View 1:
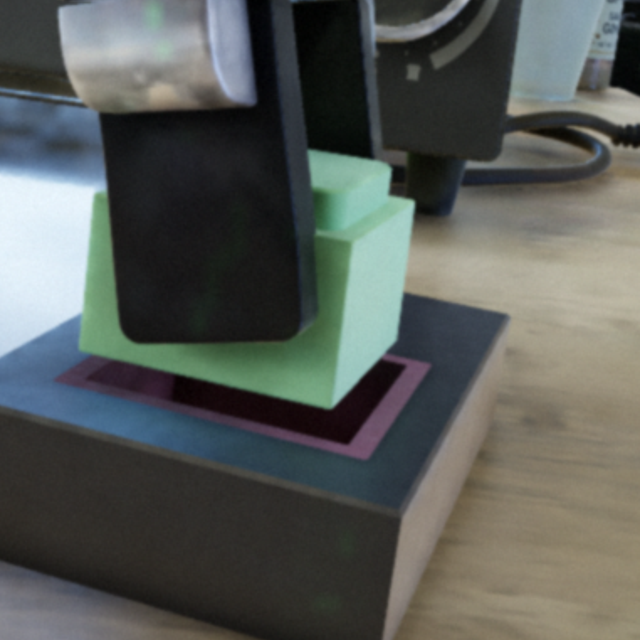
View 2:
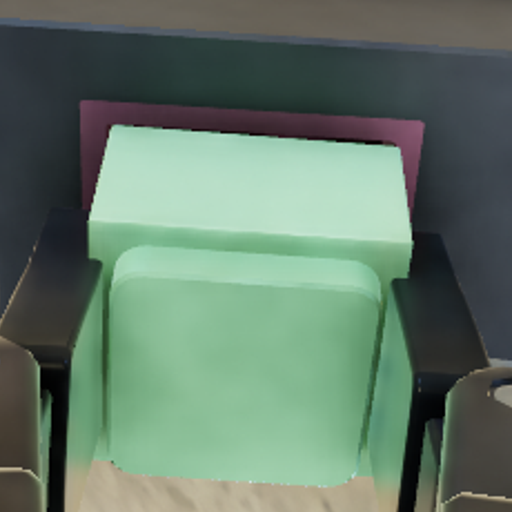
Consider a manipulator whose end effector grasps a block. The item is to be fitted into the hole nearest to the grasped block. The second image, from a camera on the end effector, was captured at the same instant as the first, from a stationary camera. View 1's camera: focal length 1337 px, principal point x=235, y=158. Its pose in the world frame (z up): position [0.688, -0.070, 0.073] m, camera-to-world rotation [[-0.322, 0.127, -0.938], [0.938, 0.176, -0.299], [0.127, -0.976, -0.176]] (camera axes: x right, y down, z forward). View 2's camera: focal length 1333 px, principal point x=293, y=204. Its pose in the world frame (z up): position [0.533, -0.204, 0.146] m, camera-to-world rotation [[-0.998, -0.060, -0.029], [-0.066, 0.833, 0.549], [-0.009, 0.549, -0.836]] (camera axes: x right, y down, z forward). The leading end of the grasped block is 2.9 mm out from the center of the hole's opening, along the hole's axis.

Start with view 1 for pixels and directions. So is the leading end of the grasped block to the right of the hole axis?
No

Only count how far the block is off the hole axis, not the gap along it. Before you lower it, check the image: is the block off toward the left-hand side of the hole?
Yes

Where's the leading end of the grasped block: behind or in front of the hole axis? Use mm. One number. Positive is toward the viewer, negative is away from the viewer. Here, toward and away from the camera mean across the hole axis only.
-0.7

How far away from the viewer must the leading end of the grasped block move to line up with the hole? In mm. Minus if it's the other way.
-0.7

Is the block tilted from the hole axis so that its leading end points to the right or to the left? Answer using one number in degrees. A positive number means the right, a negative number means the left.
1

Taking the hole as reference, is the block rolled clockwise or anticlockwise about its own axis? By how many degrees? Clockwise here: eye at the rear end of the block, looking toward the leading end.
1° clockwise

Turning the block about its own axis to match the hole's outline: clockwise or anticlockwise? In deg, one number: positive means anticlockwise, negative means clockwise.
1
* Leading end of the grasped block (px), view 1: x=246, y=346
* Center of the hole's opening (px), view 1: x=255, y=371
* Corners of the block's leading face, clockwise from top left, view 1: x=77, y=351, x=179, y=295, x=397, y=341, x=331, y=411
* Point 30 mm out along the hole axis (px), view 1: x=287, y=136
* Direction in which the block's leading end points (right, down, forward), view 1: [-0.12, 0.98, 0.16]
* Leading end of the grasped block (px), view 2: x=246, y=253
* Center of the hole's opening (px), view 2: x=244, y=250
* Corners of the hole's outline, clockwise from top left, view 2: x=105, y=123, x=396, y=141, x=368, y=363, x=108, y=348
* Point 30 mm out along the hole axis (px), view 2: x=232, y=425
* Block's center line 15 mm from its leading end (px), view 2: x=242, y=333
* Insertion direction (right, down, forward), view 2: [0.01, -0.55, 0.84]
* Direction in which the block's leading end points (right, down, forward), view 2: [0.00, -0.54, 0.84]
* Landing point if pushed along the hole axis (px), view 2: x=247, y=239
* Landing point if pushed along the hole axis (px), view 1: x=243, y=368
